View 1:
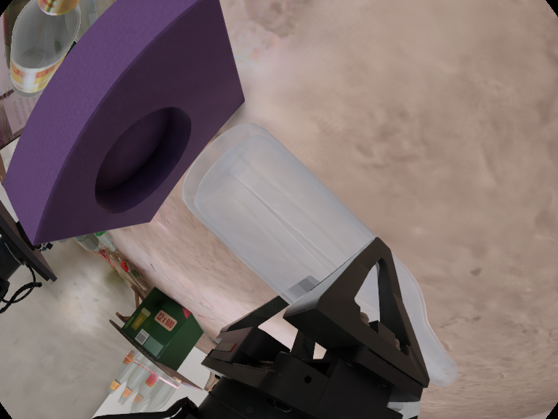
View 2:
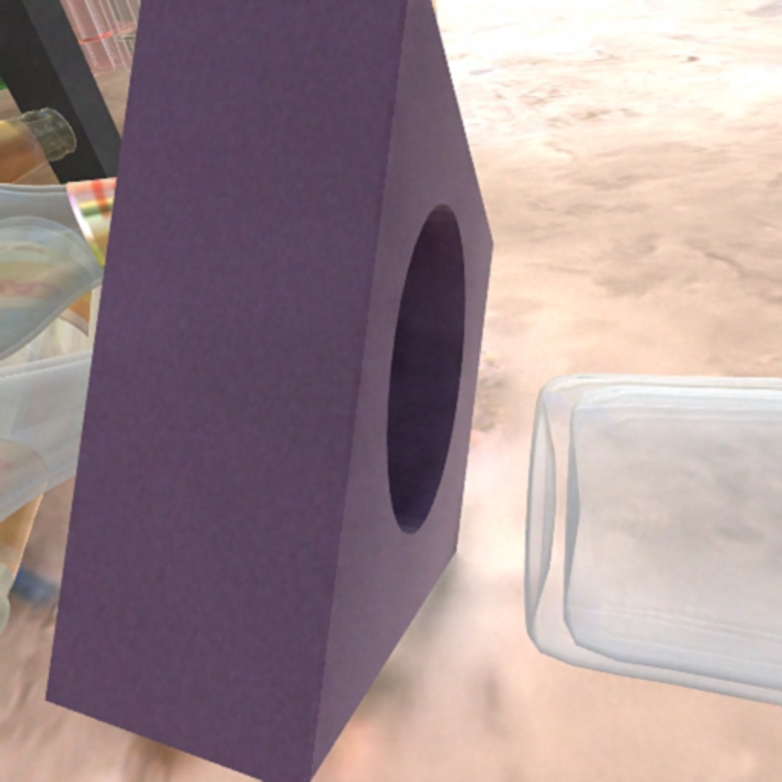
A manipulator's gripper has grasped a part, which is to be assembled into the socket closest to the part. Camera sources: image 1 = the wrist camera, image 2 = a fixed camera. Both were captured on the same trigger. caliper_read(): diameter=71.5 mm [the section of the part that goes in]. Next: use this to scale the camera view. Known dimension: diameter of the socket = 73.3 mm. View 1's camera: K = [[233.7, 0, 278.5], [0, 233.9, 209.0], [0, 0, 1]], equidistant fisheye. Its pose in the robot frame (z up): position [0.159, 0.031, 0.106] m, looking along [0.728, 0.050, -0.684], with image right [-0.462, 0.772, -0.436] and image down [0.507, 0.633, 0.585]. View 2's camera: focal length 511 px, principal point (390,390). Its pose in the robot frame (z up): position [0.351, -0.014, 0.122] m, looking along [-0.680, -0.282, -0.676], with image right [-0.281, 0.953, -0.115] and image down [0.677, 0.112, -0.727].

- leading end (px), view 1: (219,161)
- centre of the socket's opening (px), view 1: (146,163)
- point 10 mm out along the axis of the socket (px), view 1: (157,174)
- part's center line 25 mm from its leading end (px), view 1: (246,187)
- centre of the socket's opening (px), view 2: (436,372)
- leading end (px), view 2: (536,506)
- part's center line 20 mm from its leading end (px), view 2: (619,515)
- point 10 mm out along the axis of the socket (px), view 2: (479,377)
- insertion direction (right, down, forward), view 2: [-0.95, -0.11, 0.28]
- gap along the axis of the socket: 25.8 mm
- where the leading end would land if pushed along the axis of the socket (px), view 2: (441,490)
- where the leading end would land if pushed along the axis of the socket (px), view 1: (192,139)
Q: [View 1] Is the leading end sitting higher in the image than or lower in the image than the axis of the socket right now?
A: higher
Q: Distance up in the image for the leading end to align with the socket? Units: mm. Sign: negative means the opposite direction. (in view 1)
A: -30.0
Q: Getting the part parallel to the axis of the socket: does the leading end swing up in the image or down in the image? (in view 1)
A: down
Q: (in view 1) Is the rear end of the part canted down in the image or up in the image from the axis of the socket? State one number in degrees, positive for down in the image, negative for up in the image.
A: 4.8
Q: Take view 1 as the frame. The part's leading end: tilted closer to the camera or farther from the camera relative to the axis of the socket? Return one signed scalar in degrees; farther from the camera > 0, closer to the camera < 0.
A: 3.7
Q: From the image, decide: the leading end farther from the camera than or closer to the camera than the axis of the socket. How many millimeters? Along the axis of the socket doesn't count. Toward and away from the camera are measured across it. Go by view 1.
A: 27.5 mm farther
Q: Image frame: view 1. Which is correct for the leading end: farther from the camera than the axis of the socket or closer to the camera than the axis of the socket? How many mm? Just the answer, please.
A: 27.5 mm farther
